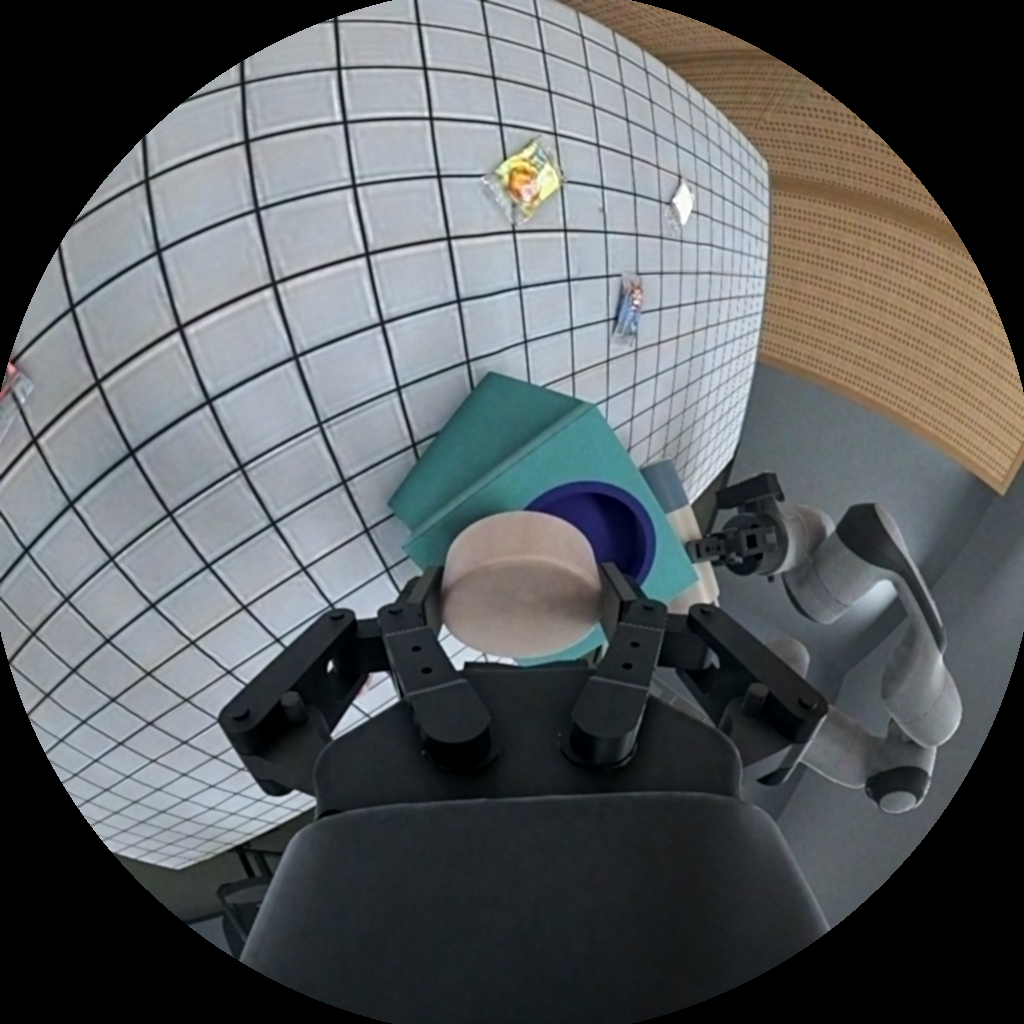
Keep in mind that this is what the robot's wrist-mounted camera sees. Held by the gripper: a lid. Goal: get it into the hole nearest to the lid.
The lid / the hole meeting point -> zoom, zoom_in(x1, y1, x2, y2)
zoom_in(320, 340, 700, 720)
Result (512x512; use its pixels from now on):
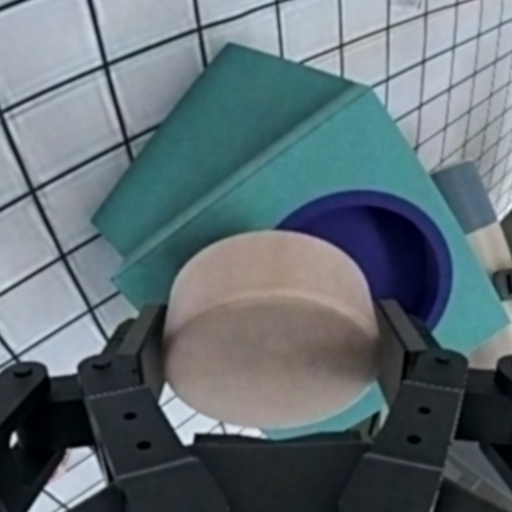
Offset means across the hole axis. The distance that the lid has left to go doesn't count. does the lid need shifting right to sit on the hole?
yes
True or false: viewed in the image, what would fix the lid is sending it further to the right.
True
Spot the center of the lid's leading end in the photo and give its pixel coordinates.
[270, 310]
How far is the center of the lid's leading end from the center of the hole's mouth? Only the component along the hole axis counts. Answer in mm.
21.0 mm
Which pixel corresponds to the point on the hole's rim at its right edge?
[439, 269]
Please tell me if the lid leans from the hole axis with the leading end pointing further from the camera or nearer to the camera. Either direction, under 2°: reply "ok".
nearer
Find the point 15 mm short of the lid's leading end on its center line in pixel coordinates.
[271, 346]
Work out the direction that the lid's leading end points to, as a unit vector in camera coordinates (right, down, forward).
[-0.01, -0.59, 0.80]
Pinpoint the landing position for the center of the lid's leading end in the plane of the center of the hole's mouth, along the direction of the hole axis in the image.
[268, 281]
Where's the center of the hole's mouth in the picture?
[354, 292]
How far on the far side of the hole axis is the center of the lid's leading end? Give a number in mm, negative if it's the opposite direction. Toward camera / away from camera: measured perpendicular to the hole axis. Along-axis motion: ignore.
-12.9
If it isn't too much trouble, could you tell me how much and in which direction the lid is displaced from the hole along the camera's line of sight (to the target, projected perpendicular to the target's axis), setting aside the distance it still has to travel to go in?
12.9 mm toward the camera
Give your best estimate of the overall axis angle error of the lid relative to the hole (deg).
16
